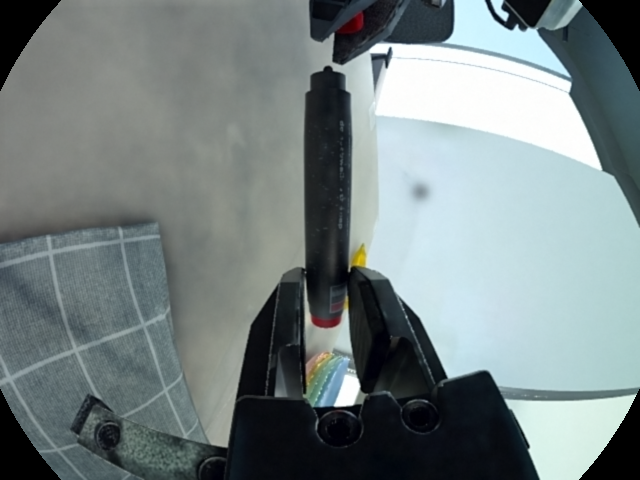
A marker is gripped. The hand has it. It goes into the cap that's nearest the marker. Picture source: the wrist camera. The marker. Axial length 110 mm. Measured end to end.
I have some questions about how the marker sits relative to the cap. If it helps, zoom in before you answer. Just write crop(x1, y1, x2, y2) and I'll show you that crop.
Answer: crop(190, 0, 440, 250)
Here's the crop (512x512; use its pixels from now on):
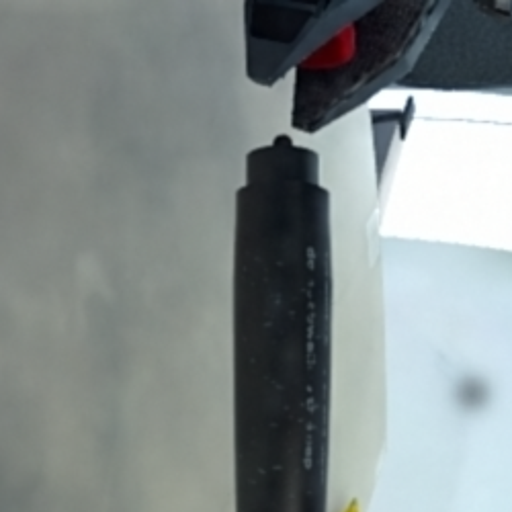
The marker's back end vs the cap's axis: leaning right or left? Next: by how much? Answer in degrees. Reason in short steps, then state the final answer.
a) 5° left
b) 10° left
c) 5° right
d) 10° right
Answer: Leading end at (282, 134)
50 mm back along its center line: (282, 386)
If it were straight, that would be at (258, 385)
The difference has a component of 23.8 px right
At about 5.31 px/mm, that's 23.8 / 5.31 = 4.5 mm
Its back end leans asin(4.5 / 50) = 5° that way, so its leading end points left
=> c
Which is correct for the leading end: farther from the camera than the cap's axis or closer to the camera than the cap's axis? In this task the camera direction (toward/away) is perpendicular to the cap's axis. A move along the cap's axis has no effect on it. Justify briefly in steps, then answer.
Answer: Leading end at (282, 134), cap at (309, 47)
Gap along the axis ≈ 24.2 mm
Pushed straight in, it lands at (293, 38)
Its miss has a component of 7.9 px closer to the camera
Scale that way ≈ 2.42 px/mm
Offset = 7.9 / 2.42 = 3.3 mm
=> closer
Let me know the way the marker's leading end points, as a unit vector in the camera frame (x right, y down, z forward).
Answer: [0.00, -0.96, -0.29]
